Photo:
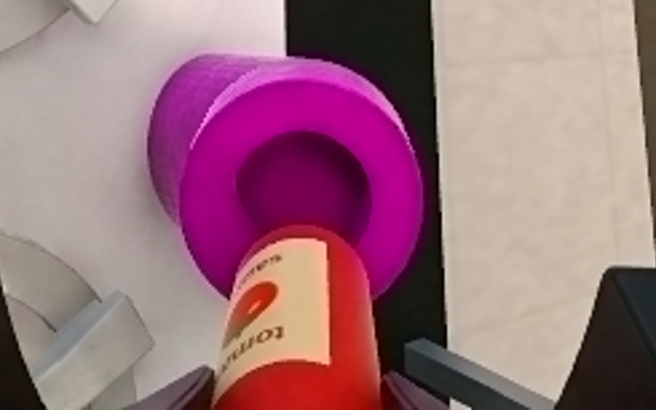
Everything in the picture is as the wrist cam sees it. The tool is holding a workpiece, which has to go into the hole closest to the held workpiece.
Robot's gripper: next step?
Shift the workpiece 12 mm to the near side. Then push it straight in.

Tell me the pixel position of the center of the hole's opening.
(301, 201)

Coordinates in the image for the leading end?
(301, 288)

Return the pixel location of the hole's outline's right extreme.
(372, 202)

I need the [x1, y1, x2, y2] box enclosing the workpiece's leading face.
[235, 222, 367, 355]

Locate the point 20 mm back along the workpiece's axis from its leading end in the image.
(300, 337)

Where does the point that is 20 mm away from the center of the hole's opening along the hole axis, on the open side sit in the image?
(300, 236)

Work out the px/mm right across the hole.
3.9

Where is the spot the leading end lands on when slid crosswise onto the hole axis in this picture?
(300, 234)

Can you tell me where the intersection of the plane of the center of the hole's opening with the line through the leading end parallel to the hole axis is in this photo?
(302, 250)

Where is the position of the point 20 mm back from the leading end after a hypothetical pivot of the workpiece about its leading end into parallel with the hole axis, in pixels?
(301, 337)
